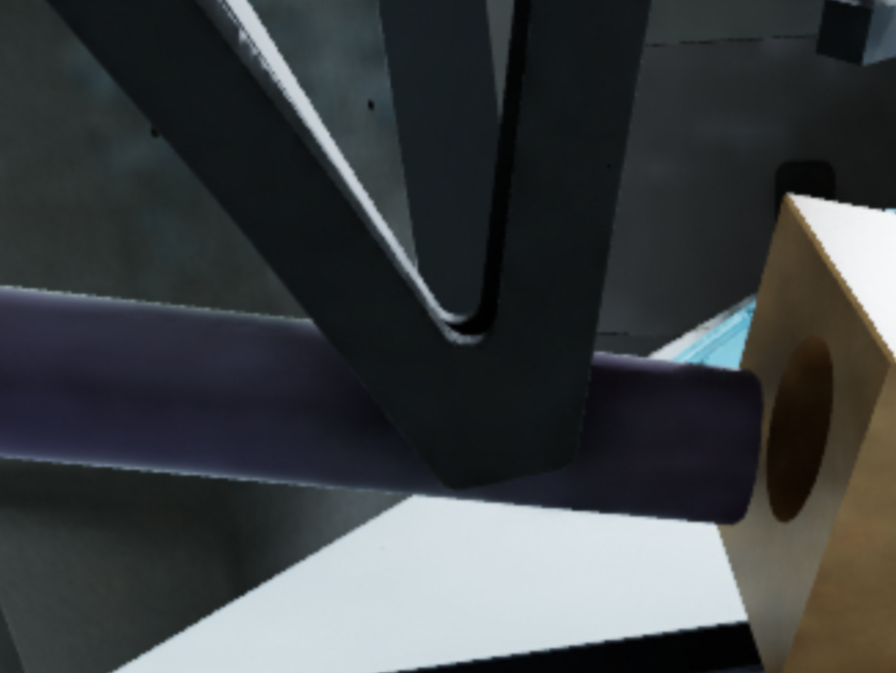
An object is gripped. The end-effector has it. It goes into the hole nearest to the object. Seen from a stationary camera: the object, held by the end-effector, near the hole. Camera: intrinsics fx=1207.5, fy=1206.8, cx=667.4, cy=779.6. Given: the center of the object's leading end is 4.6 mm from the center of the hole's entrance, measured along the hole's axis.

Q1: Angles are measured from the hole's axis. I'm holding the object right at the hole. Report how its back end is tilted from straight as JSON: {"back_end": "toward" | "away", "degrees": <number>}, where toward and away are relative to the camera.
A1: {"back_end": "away", "degrees": 7}
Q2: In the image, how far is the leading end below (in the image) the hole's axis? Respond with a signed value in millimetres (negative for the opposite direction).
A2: 2.8
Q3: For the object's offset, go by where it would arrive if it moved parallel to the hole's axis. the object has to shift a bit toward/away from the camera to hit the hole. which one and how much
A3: toward, 2.9 mm
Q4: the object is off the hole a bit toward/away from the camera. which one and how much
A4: away, 2.9 mm
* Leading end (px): (748, 450)
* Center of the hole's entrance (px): (797, 431)
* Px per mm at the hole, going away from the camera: 2.9
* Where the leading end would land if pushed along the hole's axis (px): (785, 455)
